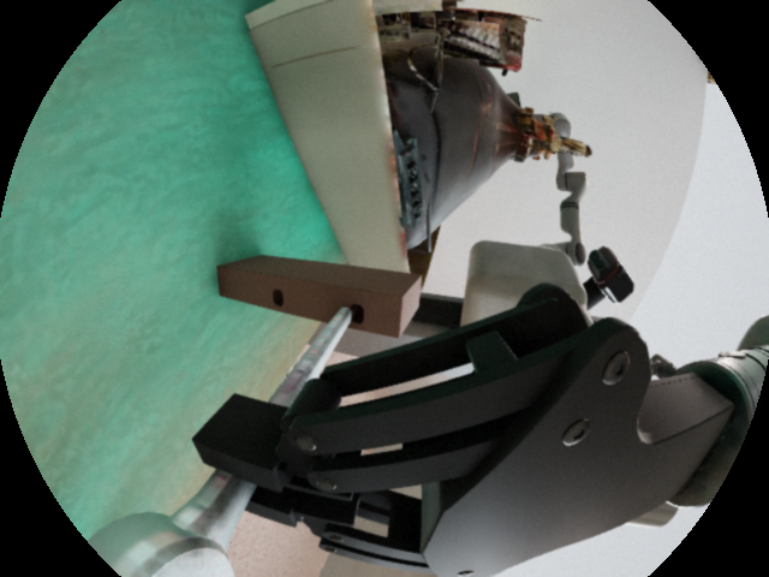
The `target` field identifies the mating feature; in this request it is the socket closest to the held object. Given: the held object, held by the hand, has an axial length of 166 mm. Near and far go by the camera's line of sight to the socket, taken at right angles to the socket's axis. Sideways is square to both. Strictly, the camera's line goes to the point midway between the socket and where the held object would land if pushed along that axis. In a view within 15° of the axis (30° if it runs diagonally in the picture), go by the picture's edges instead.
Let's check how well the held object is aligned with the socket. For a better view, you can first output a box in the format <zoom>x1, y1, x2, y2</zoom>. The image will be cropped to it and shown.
<zoom>260, 230, 390, 360</zoom>
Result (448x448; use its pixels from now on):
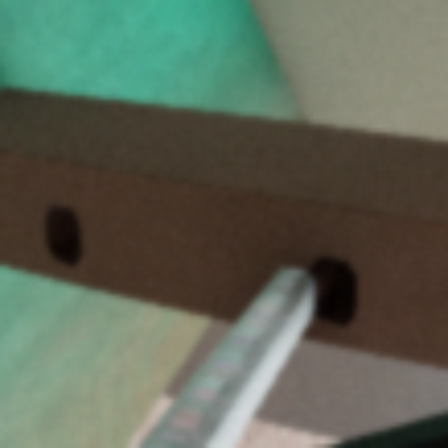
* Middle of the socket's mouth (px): x=331, y=291
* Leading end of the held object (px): x=295, y=293
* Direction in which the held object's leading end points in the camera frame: [0.09, -0.24, 0.97]
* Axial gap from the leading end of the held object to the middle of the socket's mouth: 3.8 mm
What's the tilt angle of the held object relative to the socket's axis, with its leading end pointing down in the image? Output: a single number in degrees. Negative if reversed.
-7
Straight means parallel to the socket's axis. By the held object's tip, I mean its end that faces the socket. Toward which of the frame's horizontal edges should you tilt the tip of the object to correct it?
Toward the bottom edge
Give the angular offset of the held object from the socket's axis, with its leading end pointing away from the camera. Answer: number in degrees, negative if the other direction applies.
+11
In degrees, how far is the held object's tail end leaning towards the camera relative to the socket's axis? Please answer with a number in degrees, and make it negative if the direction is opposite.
+11
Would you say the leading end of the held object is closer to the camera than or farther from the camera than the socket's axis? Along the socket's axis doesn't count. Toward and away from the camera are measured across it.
Farther
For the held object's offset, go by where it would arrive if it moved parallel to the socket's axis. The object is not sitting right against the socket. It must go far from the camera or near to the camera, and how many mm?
Near to the camera, by 3.5 mm.
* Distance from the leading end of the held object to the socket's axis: 5.0 mm
